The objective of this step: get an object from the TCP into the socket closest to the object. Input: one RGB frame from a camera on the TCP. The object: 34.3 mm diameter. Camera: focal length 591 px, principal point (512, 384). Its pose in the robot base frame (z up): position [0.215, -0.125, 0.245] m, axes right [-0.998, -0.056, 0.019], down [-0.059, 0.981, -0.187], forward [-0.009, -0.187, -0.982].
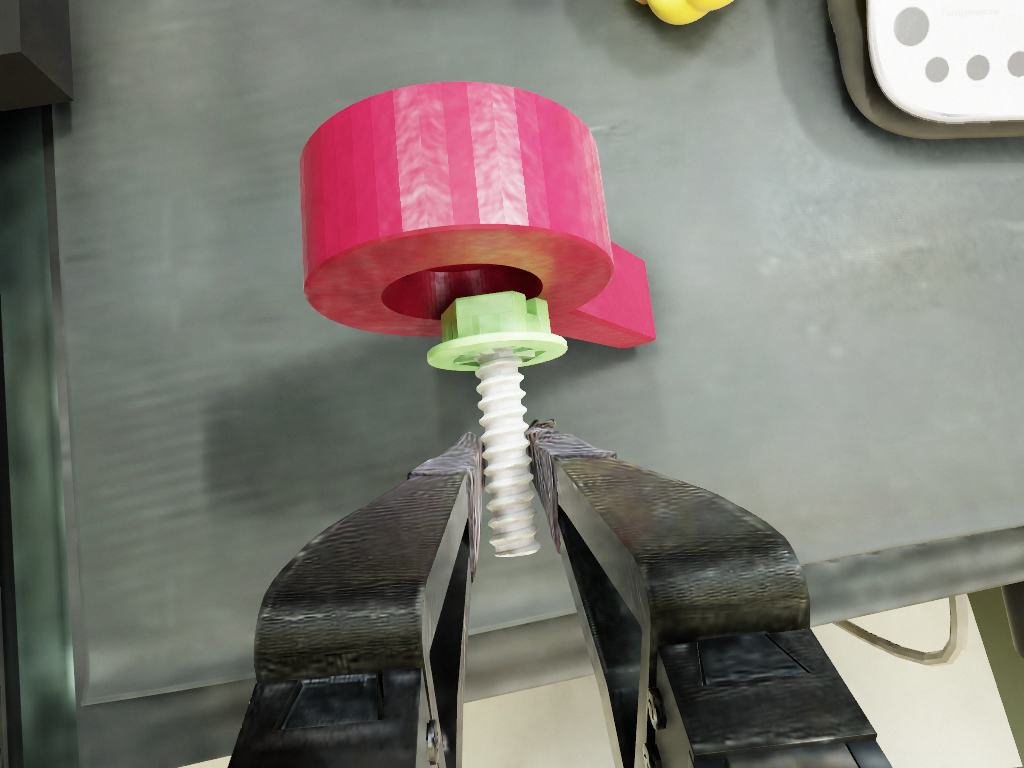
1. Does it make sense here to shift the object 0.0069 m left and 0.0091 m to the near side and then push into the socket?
Yes. It's already straight, so go ahead.
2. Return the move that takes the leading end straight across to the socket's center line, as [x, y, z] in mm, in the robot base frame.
[6.8, 1.1, 9.1]
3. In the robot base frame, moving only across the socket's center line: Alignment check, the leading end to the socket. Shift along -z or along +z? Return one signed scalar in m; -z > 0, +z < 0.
-0.0091
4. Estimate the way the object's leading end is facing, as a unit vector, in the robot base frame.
[0.15, -0.99, 0.03]
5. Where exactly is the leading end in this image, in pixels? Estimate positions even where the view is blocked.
(493, 307)
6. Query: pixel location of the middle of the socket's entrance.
(463, 295)
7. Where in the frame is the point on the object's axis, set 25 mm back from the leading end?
(502, 406)
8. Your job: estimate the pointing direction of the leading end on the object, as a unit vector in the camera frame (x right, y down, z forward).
[-0.09, -0.98, 0.15]
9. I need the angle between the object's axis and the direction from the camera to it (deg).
74
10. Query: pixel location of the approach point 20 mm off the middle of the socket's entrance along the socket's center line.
(470, 378)
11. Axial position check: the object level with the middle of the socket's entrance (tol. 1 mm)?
Yes
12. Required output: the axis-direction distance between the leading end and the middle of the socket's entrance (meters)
0.0006
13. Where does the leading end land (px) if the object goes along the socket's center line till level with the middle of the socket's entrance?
(492, 305)
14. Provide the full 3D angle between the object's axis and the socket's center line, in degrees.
2
